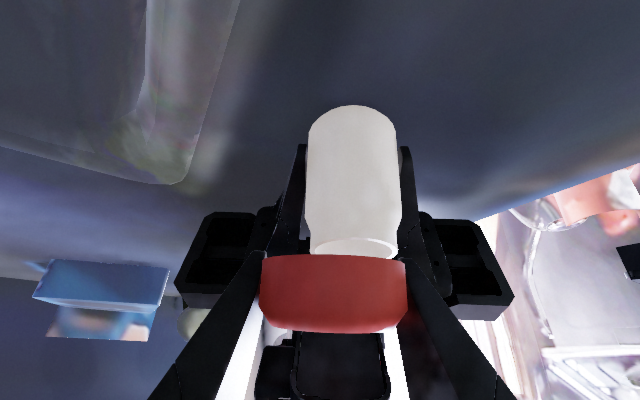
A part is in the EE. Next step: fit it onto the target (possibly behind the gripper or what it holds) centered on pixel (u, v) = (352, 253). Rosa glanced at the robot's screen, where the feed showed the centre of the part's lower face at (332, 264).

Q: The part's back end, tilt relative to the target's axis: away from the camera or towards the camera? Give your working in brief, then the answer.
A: If it were straight, the part would be seen about 75° from end-on
It's seen about 84° from end-on
Its back end leans 84 - 75 = 9° away from the camera, so its leading end points towards the camera
Answer: away
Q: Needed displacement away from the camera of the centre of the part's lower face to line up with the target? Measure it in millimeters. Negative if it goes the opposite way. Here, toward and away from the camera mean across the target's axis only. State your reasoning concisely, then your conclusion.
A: Leading end at (332, 264), target at (352, 253)
Gap along the axis ≈ 10.9 mm
Pushed straight on, it lands at (333, 230)
Its miss has a component of 22.0 px towards the camera
Scale that way ≈ 0.95 px/mm
Offset = 22.0 / 0.95 = 23.2 mm
Answer: 23.2
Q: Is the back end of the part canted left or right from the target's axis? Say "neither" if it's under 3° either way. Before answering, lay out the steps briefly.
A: Leading end at (332, 264)
10 mm back along its center line: (331, 299)
If it were straight, that would be at (331, 299)
The difference has a component of 0.0 px left
At about 3.47 px/mm, that's 0.0 / 3.47 = 0.0 mm
Its back end leans asin(0.0 / 10) = 0° that way
Answer: neither
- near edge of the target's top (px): (354, 237)
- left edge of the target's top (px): (309, 252)
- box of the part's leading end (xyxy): [261, 254, 404, 270]
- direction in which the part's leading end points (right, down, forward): [0.03, -0.94, 0.33]
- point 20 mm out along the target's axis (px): (353, 307)
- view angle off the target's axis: 72°
